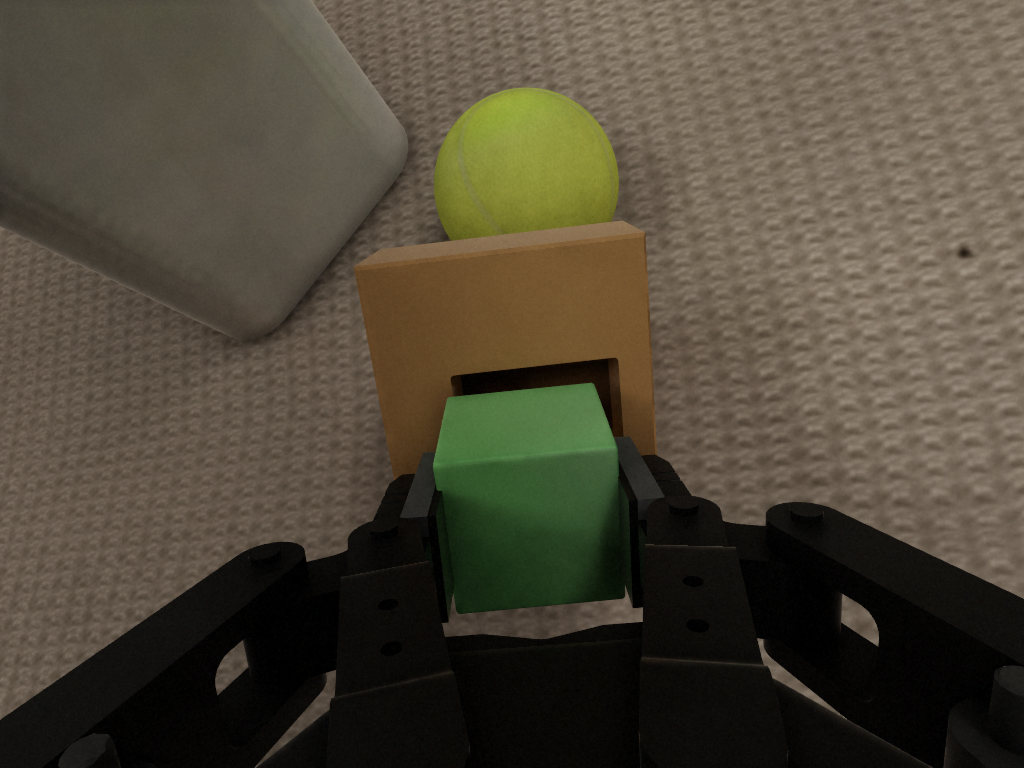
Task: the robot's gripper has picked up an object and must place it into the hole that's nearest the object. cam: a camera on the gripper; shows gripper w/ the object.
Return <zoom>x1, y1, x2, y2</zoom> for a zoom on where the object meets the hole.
<zoom>270, 210, 680, 620</zoom>
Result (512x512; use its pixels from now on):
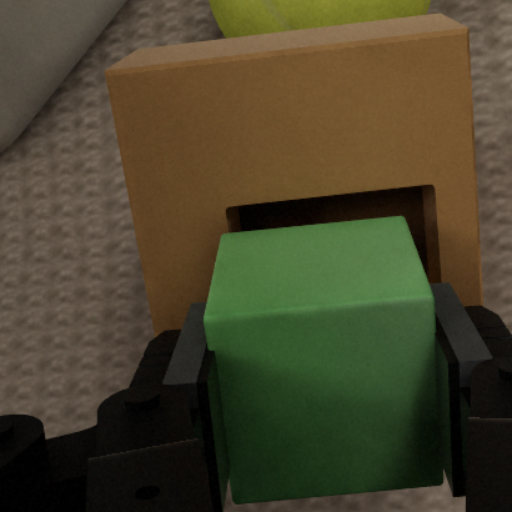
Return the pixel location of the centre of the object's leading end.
(321, 306)
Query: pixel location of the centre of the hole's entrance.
(340, 292)
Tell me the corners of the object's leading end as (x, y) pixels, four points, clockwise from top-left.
(220, 232), (404, 214), (414, 374), (243, 391)
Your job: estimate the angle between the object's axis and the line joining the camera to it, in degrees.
27°
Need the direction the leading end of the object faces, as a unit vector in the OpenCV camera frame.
[-0.01, -0.35, 0.94]
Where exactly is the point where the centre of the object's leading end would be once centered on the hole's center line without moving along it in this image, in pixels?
(340, 294)
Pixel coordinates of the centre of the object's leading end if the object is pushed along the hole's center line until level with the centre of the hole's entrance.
(320, 303)
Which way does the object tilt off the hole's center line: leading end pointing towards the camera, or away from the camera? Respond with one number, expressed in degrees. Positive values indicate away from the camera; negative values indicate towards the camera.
-2
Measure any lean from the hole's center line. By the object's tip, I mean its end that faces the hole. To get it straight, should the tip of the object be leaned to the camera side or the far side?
Lean it 2° to the far side.
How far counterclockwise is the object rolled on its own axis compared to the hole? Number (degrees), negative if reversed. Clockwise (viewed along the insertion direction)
-1
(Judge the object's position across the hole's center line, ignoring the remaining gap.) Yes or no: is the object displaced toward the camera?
No
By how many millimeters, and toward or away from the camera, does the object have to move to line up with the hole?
2 mm toward the camera.
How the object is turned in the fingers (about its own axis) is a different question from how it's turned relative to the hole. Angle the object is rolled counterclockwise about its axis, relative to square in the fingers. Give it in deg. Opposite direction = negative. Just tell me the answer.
1
